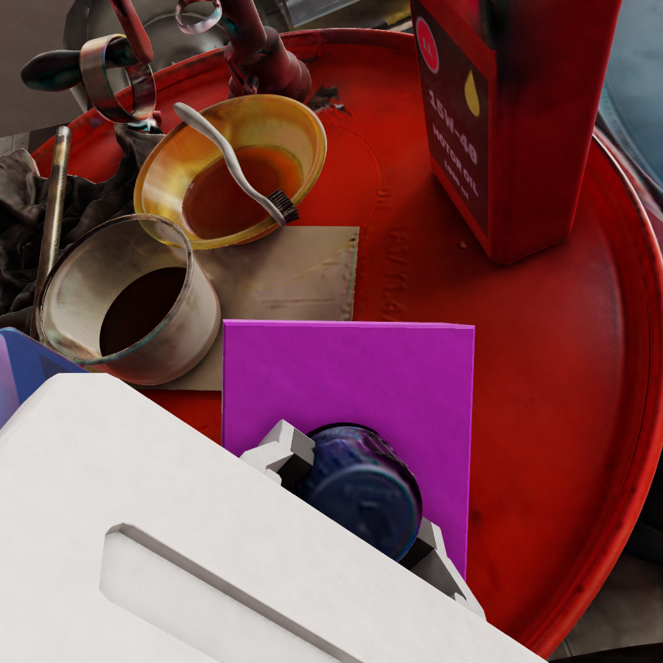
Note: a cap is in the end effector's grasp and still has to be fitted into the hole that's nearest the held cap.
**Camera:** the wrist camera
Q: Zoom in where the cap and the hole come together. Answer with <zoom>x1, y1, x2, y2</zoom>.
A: <zoom>250, 360, 490, 600</zoom>
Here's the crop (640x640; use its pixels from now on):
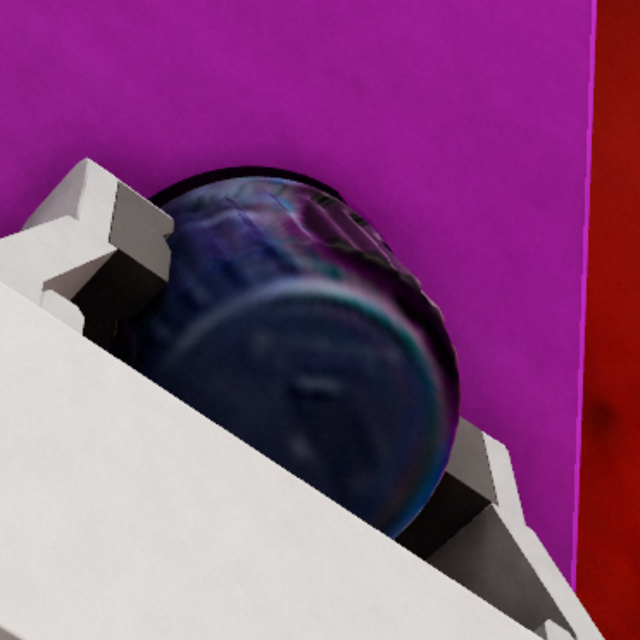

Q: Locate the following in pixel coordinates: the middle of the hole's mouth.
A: [242, 339]

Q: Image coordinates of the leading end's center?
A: [248, 342]

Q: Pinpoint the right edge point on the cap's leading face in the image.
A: [407, 330]

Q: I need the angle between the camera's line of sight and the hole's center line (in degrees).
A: 23 deg

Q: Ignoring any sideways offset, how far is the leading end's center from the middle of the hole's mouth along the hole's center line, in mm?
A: 2.4 mm

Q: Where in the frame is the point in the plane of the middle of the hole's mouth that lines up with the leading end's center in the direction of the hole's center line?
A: [244, 336]

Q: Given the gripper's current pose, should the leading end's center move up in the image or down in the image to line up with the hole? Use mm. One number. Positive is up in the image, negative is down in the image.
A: -0.4
